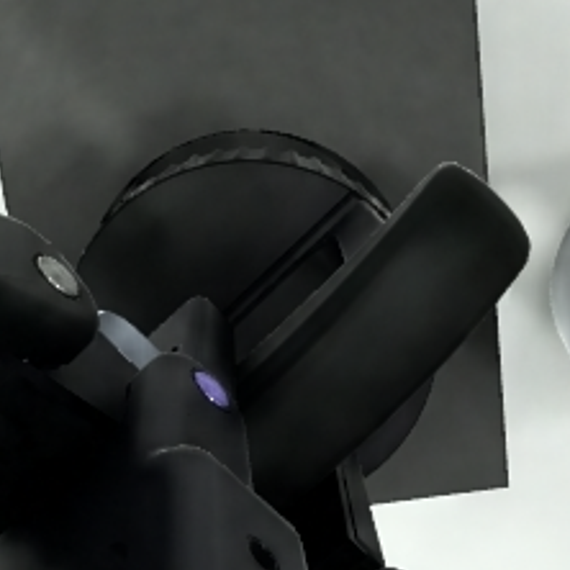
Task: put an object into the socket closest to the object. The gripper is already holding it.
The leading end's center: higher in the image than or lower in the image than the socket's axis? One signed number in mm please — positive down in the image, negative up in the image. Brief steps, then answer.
Leading end at x=252, y=311, socket at x=250, y=298
Gap along the axis ≈ 10.5 mm
Pushed straight in, it lands at x=249, y=301
Its miss has a component of 3.5 px down in the image
Scale that way ≈ 4.48 px/mm
Offset = 3.5 / 4.48 = 0.8 mm
Final answer: 0.8
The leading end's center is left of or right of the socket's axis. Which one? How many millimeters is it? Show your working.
Leading end at x=252, y=311, socket at x=250, y=298
Gap along the axis ≈ 10.5 mm
Pushed straight in, it lands at x=249, y=301
Its miss has a component of 0.5 px left
Scale that way ≈ 4.55 px/mm
Offset = 0.5 / 4.55 = 0.1 mm
Final answer: 0.1 mm left
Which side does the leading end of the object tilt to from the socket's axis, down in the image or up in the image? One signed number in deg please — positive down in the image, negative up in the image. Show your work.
Leading end at x=252, y=311
30 mm back along its center line: x=246, y=365
If it were straight, that would be at x=260, y=346
The difference has a component of 19.8 px down in the image
At about 5.66 px/mm, that's 19.8 / 5.66 = 3.5 mm
Its tail end leans asin(3.5 / 30) = 7° that way, so its leading end points up in the image
Final answer: -7
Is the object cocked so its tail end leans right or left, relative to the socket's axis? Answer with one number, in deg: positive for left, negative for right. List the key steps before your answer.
Leading end at x=252, y=311
30 mm back along its center line: x=246, y=365
If it were straight, that would be at x=260, y=346
The difference has a component of 13.8 px left
At about 5.82 px/mm, that's 13.8 / 5.82 = 2.4 mm
Its tail end leans asin(2.4 / 30) = 5° that way, so its leading end points right
Final answer: 5
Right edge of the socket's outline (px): x=414, y=297
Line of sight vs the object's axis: 18 degrees
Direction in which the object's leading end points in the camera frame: [0.05, -0.30, 0.95]
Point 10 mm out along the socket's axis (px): x=252, y=307
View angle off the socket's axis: 11 degrees
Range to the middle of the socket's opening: 18.0 cm
